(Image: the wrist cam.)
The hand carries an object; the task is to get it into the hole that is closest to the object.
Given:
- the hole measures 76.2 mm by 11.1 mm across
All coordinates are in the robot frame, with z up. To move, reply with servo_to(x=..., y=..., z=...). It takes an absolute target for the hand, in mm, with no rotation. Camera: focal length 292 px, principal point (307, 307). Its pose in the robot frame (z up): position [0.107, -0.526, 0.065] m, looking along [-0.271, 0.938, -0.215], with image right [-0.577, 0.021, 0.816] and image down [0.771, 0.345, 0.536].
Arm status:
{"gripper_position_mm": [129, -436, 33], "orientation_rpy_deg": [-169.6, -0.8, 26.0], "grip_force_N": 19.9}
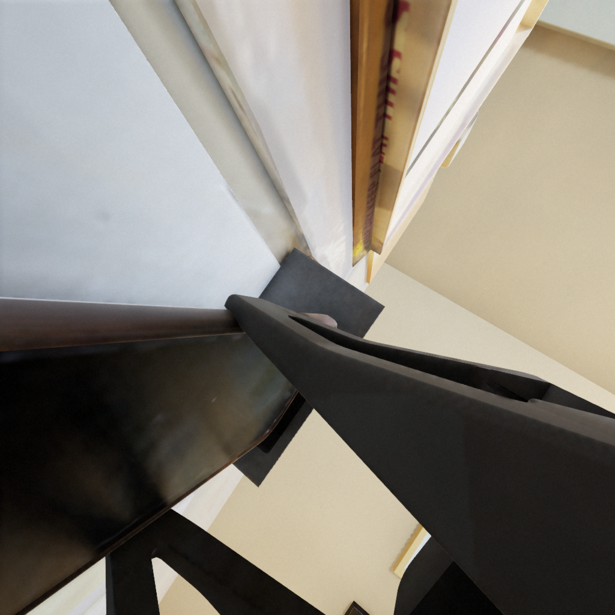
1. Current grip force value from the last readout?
19.9 N
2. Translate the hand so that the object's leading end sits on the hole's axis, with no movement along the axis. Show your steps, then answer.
Now at [129, -436, 33]
Move by [6, 2, 4]
x: 129 + 6 = 135
y: -436 + 2 = -434
z: 33 + 4 = 37
So: servo_to(x=135, y=-434, z=37)
